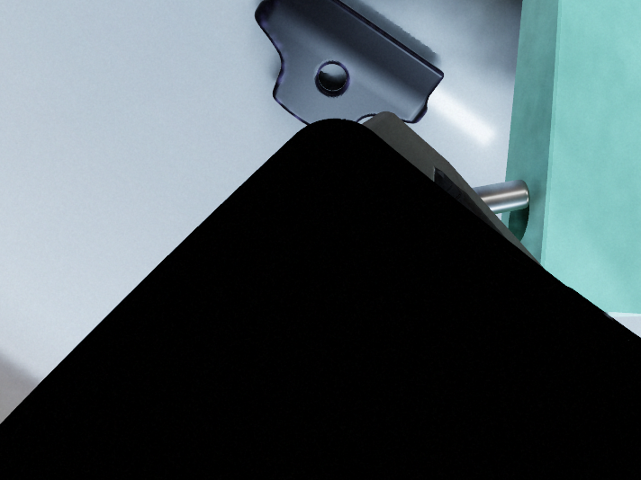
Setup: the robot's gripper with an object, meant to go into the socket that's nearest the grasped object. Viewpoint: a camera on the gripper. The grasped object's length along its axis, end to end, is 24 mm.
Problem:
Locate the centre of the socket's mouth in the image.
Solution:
(518, 217)

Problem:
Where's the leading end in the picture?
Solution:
(525, 193)

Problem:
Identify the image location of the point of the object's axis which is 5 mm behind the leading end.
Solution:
(497, 198)

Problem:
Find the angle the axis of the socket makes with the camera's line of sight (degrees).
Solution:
70

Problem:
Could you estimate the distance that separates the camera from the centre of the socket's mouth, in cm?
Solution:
9.4 cm

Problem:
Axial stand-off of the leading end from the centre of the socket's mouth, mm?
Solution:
1.2 mm

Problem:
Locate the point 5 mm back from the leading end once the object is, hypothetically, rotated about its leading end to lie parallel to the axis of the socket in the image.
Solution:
(497, 187)

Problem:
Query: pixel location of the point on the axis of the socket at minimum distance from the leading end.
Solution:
(511, 216)

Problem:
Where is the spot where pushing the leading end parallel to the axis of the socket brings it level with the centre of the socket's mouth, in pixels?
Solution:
(532, 194)

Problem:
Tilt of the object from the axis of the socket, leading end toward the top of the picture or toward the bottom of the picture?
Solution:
Up

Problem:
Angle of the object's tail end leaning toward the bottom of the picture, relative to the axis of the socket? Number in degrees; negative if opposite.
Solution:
20

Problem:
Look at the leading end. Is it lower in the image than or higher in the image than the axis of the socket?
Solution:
Higher

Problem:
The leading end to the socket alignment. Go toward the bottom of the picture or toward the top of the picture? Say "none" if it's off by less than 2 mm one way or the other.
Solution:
Down

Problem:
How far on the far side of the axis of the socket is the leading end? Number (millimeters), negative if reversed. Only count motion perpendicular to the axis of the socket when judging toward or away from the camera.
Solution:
-4.9

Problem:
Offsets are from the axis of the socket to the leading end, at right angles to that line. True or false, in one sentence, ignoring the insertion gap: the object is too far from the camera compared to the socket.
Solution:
False, it is not too far from the camera.

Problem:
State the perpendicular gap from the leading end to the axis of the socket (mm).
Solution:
6.5
